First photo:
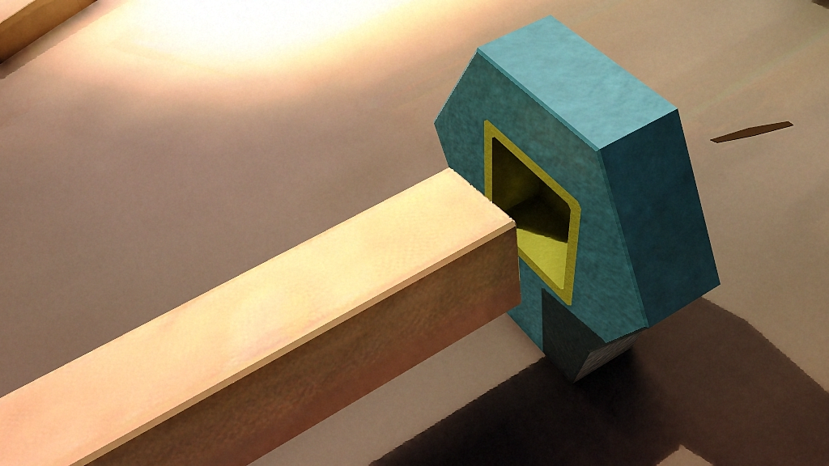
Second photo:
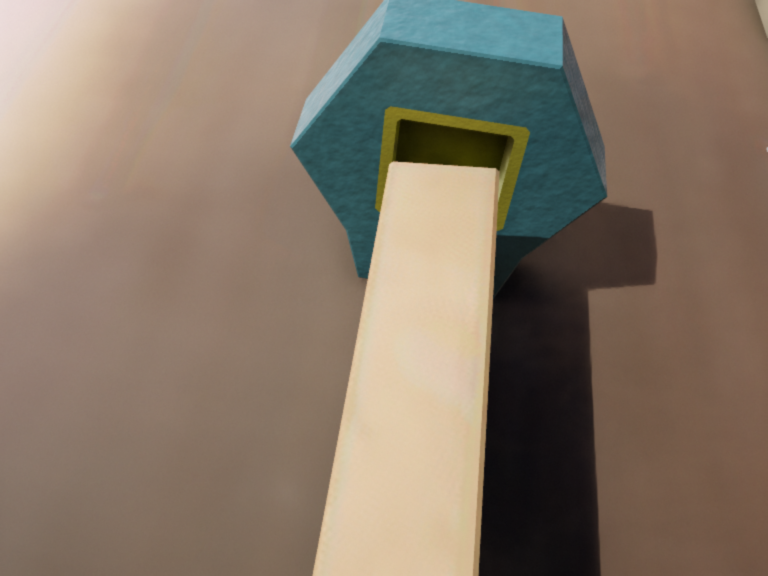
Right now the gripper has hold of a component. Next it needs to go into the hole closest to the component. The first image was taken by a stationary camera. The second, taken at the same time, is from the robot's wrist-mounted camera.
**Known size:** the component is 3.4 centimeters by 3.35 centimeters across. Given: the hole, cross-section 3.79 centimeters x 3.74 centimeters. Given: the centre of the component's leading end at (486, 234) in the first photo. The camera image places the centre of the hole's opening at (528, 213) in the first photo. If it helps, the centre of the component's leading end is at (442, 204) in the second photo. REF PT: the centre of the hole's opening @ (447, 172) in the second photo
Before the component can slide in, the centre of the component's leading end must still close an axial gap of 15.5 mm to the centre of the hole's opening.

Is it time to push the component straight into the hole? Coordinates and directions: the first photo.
Not yet. Turn the component 6° clockwise, as seen from its back end. Then guide it straight in.
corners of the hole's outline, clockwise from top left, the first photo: (492, 134), (570, 206), (563, 291), (492, 220)
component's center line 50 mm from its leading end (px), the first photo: (343, 313)
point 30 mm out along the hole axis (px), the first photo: (446, 257)
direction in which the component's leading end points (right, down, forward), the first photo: [0.83, -0.44, 0.33]
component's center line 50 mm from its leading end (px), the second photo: (428, 327)
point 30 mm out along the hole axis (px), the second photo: (438, 237)
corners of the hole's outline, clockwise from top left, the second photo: (397, 118), (515, 136), (492, 221), (387, 204)
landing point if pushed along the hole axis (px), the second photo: (446, 171)
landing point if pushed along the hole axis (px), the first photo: (527, 212)
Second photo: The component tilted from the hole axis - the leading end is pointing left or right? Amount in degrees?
left, 1°
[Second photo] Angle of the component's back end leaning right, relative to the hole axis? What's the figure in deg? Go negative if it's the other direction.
1
